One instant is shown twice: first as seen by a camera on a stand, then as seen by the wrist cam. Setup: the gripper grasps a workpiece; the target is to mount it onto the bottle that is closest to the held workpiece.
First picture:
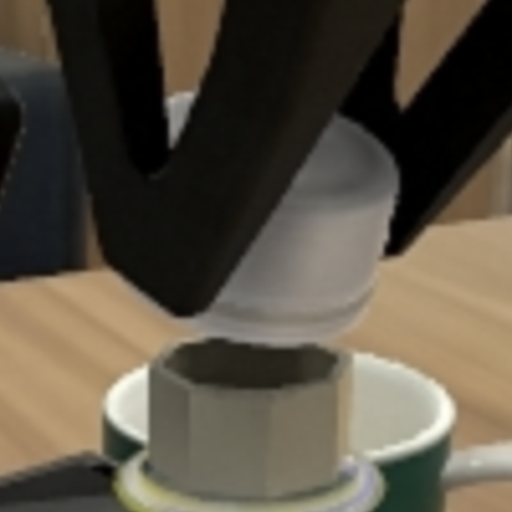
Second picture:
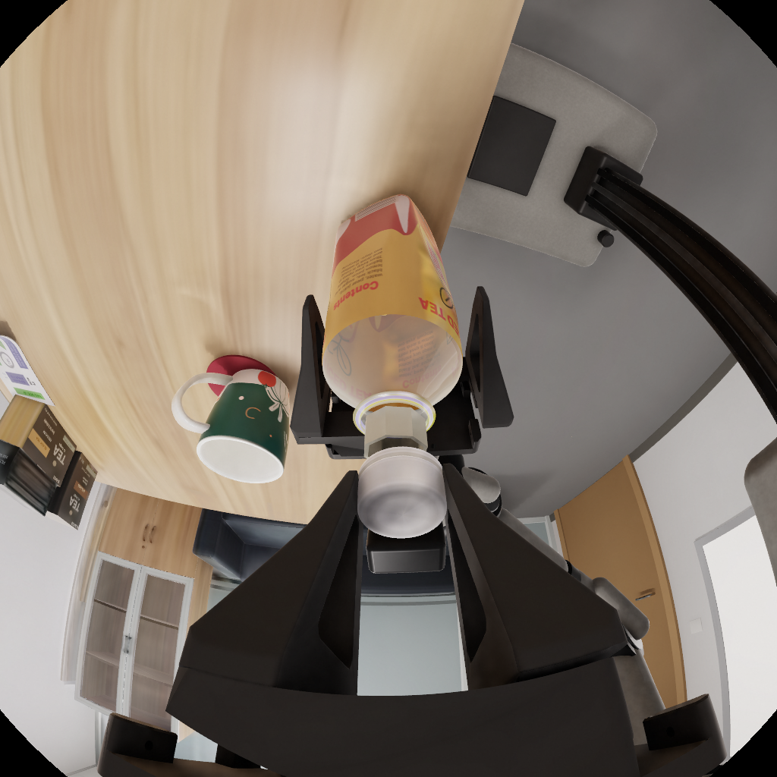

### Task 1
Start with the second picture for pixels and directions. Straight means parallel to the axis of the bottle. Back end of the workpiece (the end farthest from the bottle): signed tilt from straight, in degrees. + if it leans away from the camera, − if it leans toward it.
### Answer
-18.4°
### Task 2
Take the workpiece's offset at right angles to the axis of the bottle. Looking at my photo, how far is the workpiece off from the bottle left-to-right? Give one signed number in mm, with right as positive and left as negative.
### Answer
+2 mm
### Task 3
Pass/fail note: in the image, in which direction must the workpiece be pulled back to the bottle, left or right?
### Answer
Left
